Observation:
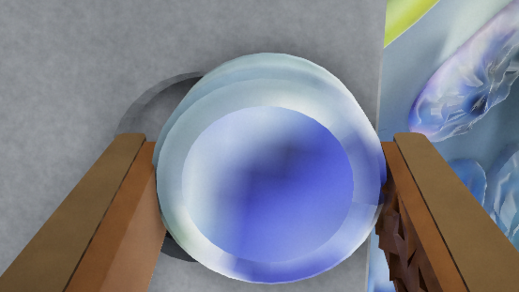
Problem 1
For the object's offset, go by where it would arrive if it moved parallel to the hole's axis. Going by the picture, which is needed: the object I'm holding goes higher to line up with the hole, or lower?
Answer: lower

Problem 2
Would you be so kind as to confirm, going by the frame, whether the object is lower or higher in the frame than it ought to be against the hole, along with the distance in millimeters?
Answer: Higher, 3 mm

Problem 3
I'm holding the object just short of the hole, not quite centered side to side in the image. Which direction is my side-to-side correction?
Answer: Leftward.

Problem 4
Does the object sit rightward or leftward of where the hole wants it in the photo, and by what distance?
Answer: Rightward, 11 mm

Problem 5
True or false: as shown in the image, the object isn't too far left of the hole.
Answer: True

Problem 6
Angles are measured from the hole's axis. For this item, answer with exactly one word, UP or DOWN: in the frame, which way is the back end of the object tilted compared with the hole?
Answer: DOWN
